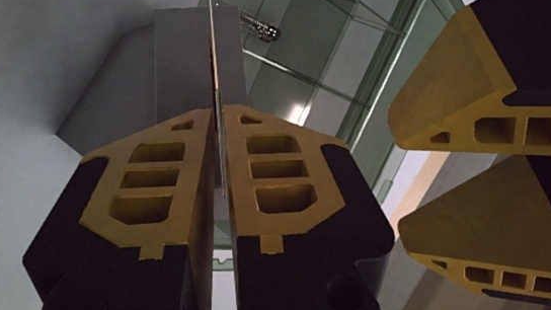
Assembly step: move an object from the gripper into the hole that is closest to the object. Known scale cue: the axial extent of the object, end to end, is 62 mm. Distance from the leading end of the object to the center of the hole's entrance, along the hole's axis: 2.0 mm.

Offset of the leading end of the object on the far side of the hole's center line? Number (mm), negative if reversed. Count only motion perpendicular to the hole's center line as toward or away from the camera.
-24.2
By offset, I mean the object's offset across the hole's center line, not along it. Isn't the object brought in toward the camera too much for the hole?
Yes
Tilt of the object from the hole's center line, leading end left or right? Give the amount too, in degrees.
0°
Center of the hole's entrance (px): (215, 79)
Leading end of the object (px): (221, 140)
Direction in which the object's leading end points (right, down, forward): [-0.03, 0.46, 0.89]
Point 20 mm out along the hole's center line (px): (213, 43)
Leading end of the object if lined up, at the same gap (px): (215, 75)
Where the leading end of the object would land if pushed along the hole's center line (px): (221, 143)
